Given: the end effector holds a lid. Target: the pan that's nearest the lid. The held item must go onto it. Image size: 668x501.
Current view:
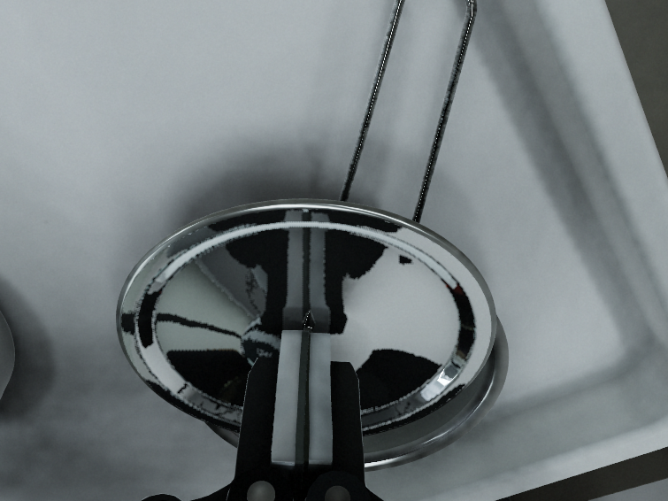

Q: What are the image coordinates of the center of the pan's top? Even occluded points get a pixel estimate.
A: (344, 378)
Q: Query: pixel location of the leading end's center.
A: (306, 336)
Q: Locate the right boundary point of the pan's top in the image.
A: (508, 373)
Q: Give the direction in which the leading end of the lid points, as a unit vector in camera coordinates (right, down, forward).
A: [0.01, -0.62, 0.79]
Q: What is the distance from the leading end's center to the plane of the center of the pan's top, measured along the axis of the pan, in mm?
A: 7
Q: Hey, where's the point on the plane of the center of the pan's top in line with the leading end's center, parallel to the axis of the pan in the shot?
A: (306, 316)
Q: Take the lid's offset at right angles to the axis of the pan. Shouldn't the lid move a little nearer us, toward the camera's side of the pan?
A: No
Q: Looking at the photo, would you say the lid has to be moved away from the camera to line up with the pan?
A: Yes
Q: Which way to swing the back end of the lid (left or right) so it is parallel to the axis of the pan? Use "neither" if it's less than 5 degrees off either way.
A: neither
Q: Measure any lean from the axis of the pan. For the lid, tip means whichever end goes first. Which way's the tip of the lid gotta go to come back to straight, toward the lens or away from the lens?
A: Away
